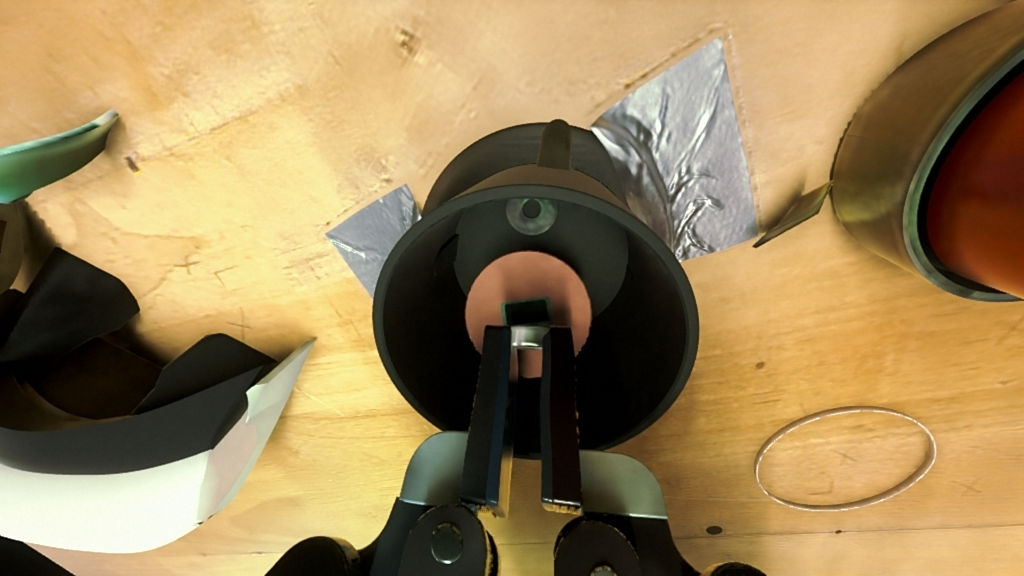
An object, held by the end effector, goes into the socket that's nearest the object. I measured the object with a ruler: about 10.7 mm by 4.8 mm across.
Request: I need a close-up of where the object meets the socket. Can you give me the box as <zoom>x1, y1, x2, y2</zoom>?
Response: <zoom>480, 280, 600, 400</zoom>
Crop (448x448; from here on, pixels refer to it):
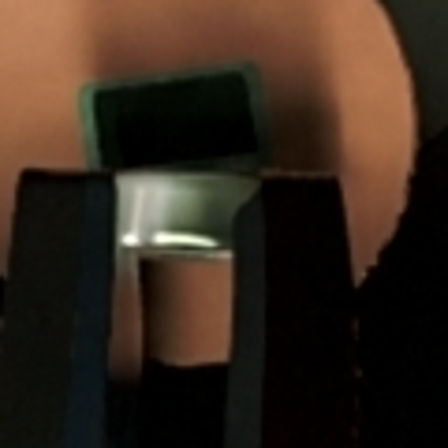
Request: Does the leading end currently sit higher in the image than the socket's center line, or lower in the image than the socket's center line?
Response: lower
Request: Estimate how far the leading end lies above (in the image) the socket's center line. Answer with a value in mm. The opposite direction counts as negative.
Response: -8.6
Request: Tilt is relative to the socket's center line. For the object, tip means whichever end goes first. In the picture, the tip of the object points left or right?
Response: left
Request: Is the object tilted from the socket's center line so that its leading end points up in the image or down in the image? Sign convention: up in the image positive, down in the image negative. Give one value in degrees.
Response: -11
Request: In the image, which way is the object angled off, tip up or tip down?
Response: Tip down
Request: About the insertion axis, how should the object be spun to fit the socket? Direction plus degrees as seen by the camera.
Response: CCW 10°
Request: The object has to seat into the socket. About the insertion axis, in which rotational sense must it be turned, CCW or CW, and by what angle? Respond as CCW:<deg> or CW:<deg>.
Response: CCW:10
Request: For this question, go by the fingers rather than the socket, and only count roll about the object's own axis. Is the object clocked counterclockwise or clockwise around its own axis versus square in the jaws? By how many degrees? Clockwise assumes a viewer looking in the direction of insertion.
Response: 2° clockwise
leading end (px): (200, 233)
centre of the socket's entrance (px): (173, 125)
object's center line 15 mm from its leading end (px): (192, 220)
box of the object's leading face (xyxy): [143, 201, 256, 265]
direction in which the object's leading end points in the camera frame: [0.10, 0.22, 0.97]
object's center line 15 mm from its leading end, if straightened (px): (182, 261)
